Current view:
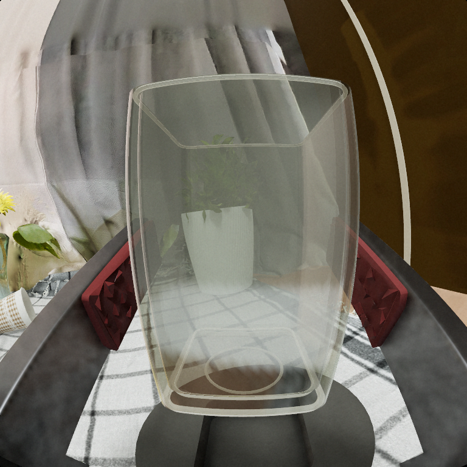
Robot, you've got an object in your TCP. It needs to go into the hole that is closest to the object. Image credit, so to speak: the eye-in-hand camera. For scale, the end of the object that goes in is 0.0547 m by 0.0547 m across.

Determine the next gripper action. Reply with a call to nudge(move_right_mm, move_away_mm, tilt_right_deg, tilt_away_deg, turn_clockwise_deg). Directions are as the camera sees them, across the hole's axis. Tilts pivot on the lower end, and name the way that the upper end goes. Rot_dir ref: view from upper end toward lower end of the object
nudge(0.0, 1.1, -6, -1, 0)
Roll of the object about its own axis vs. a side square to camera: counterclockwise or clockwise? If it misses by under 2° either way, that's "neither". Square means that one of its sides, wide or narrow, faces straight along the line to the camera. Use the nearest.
neither
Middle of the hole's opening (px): (252, 433)
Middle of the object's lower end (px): (243, 368)
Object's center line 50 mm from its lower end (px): (243, 244)
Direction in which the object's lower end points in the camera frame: [0.02, 1.00, 0.08]
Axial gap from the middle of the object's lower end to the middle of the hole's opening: 50.5 mm
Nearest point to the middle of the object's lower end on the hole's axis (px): (243, 366)
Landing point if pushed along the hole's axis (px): (253, 434)
